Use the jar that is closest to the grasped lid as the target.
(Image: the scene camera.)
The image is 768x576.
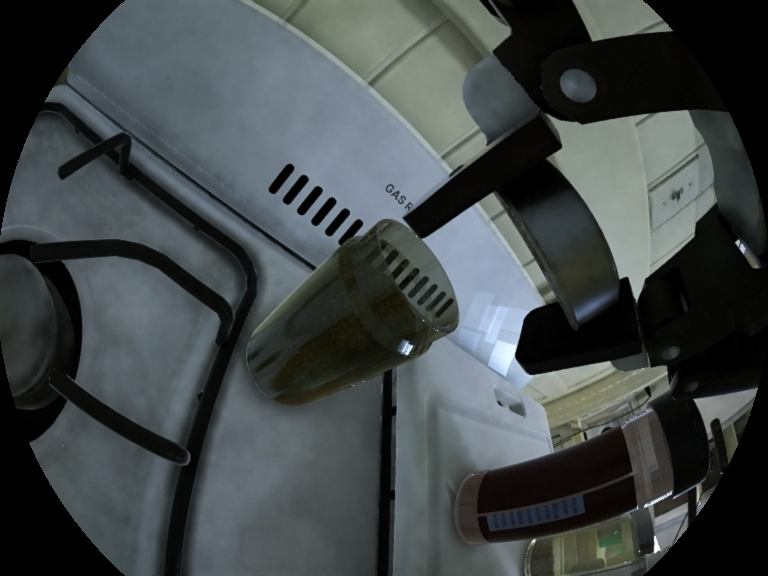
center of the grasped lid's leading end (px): (532, 252)
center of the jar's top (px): (422, 271)
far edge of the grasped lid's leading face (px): (528, 248)
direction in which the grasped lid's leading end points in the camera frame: [-0.72, 0.49, 0.49]
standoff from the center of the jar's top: 30.8 mm
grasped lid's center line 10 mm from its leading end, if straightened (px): (563, 232)
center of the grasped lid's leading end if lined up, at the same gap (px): (508, 214)

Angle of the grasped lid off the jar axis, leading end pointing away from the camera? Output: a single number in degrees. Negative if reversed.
-0.7

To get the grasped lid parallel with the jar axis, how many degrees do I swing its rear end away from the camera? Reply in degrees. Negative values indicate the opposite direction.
-0.7

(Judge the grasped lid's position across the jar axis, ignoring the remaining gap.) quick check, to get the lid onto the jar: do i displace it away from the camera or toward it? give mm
away from the camera, 3.0 mm
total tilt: 0.7°
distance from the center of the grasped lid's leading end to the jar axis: 12.1 mm
